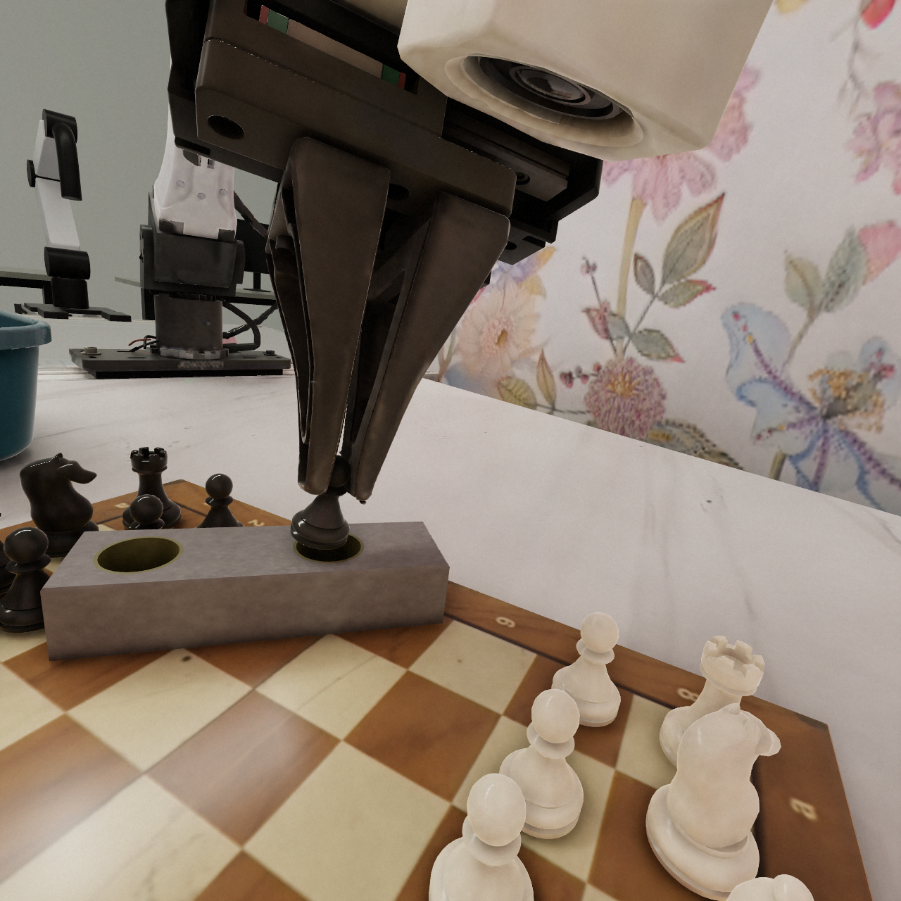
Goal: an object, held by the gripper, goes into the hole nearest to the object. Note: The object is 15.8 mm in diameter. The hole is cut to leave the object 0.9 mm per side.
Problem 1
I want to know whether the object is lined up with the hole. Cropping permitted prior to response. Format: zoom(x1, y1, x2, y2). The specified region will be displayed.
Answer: zoom(230, 410, 420, 600)
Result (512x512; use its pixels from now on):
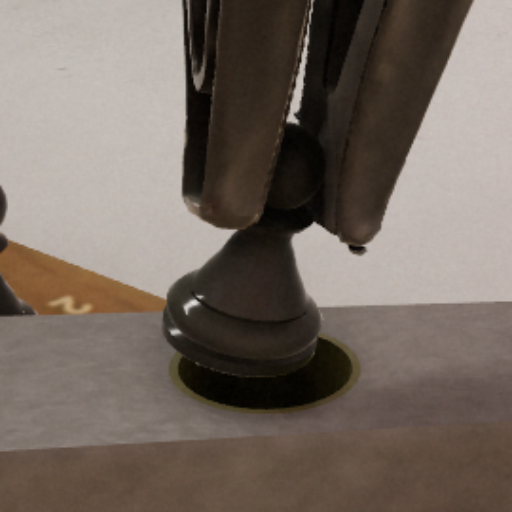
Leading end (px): [238, 338]
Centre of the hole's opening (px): [266, 366]
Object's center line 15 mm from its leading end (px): [271, 207]
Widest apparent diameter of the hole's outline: 174 px
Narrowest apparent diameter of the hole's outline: 81 px
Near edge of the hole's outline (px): [265, 409]
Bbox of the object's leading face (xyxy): [159, 301, 314, 379]
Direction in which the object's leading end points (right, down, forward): [-0.29, 0.92, 0.27]
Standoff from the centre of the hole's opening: 3 mm
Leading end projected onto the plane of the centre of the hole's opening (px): [237, 364]
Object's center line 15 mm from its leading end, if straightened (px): [244, 203]
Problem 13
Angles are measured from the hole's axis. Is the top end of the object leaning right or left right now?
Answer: Right
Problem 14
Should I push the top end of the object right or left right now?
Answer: Left
